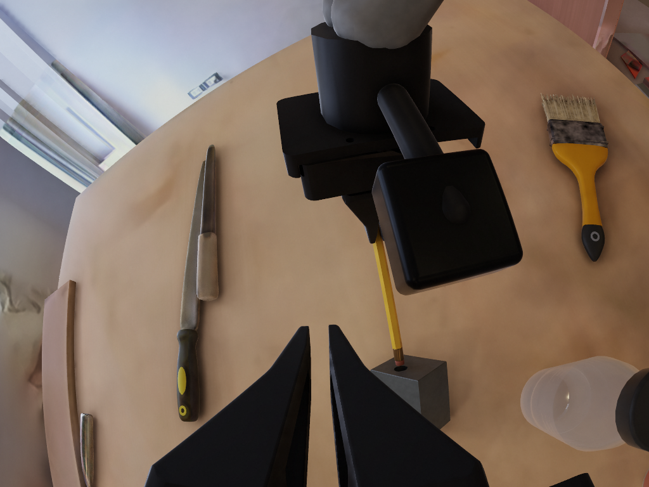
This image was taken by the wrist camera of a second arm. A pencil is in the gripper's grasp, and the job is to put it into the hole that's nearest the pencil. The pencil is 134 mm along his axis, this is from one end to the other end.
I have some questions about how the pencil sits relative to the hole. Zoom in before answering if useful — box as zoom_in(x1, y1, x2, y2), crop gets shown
zoom_in(360, 310, 460, 410)
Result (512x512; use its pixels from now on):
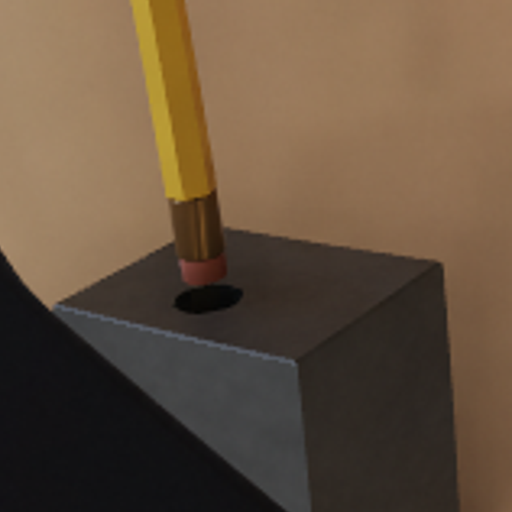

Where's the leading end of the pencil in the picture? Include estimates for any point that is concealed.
[205, 276]

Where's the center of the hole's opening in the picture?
[208, 298]

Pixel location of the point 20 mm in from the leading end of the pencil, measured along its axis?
[185, 154]

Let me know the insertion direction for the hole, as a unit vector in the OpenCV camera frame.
[0.17, 0.99, 0.00]

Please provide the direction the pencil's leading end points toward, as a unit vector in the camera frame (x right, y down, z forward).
[0.20, 0.98, -0.01]

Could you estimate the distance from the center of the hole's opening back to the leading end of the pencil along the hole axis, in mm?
2.8

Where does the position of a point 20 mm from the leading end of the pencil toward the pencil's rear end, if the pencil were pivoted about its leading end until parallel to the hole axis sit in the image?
[190, 153]

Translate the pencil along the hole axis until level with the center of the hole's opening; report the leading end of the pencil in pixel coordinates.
[208, 293]

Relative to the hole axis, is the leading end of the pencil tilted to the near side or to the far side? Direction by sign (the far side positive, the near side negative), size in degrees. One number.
-1

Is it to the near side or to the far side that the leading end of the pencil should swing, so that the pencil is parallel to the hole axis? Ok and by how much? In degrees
1 degree to the far side

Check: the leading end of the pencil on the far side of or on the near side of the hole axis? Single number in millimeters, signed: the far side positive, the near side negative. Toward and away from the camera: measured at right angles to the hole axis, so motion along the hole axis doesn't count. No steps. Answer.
+2.1

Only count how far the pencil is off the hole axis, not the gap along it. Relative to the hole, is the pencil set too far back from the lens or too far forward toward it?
Too far back from the lens, 2.1 mm.

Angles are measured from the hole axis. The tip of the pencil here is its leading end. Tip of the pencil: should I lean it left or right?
Left.

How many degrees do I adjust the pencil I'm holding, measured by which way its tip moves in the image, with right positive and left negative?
-2°
